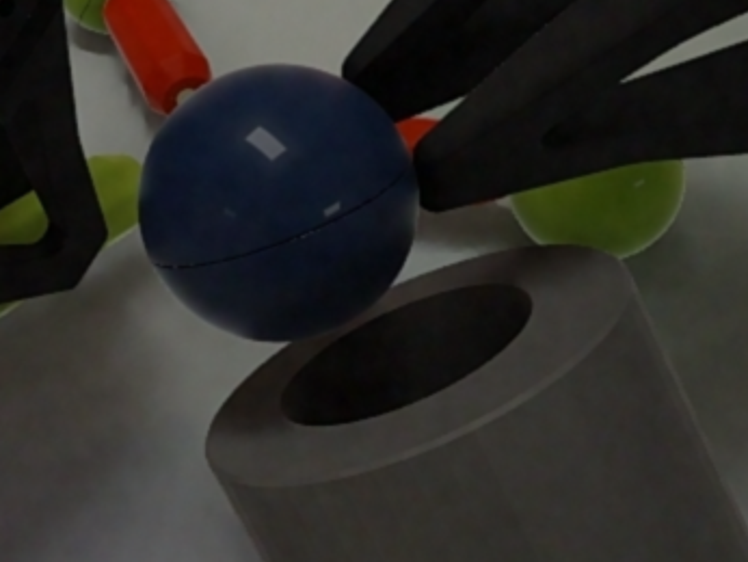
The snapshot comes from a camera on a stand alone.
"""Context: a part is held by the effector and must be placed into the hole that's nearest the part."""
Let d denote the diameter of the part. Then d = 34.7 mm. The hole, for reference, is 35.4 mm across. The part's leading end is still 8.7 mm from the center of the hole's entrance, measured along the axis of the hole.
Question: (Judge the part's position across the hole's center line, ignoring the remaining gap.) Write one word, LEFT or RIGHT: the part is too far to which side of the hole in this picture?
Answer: LEFT
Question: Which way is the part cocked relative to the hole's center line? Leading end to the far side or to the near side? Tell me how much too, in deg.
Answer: Far side, 4°
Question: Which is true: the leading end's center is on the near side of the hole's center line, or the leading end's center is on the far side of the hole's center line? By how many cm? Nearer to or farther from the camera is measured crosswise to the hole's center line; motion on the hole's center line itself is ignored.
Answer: Near side, 0.29 cm
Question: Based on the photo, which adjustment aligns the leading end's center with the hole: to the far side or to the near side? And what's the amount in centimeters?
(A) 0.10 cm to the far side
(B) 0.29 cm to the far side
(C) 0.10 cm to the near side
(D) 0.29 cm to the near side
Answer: B
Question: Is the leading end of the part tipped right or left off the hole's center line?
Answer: Left
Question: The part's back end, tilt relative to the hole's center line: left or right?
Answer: Right
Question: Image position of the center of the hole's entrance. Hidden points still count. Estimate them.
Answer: x=401, y=351
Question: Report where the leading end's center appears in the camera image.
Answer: x=323, y=324
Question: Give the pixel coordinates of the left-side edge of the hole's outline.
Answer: x=280, y=408
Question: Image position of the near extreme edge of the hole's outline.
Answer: x=428, y=396
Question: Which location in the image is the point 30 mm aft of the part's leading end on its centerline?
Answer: x=239, y=111
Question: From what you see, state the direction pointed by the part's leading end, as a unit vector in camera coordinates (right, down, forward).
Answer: [0.39, 0.89, 0.23]
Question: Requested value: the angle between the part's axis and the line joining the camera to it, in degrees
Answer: 69°
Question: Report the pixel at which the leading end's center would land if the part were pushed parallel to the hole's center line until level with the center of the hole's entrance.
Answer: x=353, y=382
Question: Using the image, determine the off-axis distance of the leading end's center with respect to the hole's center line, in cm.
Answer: 0.79 cm
